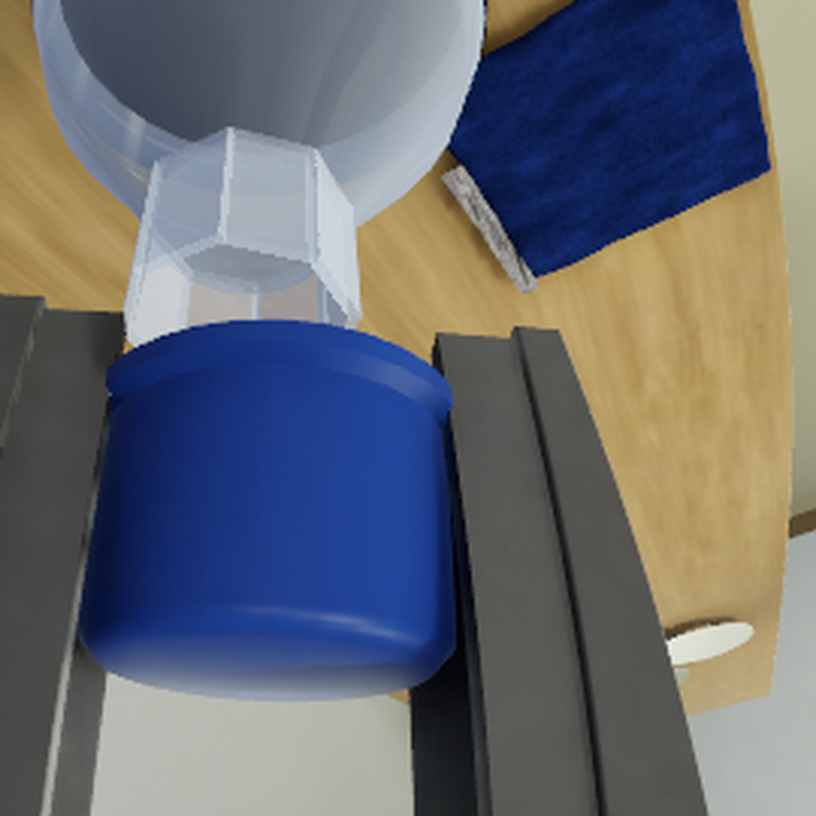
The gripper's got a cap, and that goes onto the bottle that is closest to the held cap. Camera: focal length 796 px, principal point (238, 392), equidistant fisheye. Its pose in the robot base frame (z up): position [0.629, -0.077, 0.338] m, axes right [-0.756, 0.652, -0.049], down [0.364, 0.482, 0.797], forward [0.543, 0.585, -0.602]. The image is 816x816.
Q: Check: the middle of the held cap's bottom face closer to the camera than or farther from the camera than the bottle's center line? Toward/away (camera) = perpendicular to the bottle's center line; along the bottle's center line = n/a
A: Closer
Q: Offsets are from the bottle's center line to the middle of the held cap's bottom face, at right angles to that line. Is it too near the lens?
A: Yes
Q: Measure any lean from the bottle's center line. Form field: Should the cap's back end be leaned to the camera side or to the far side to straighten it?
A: The back end should be leaned 6.1° to the camera side.
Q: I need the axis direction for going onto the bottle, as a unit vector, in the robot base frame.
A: [0.00, 0.00, -1.00]
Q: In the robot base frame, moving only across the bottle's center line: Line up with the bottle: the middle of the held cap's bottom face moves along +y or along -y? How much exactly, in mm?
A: 2.4 mm +y
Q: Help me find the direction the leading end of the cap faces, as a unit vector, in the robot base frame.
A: [-0.07, -0.08, -0.99]
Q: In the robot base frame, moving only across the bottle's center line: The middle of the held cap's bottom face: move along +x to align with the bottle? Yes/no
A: Yes
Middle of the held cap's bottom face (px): (274, 428)
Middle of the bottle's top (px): (237, 324)
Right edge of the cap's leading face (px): (453, 436)
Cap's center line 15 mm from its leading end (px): (268, 583)
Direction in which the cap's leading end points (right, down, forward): [0.05, -0.86, 0.51]
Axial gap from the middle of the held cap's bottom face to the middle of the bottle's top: 18.9 mm
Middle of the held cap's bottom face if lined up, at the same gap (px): (227, 465)
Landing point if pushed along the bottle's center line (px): (278, 282)
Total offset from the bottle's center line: 8.2 mm
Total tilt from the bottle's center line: 6.1°
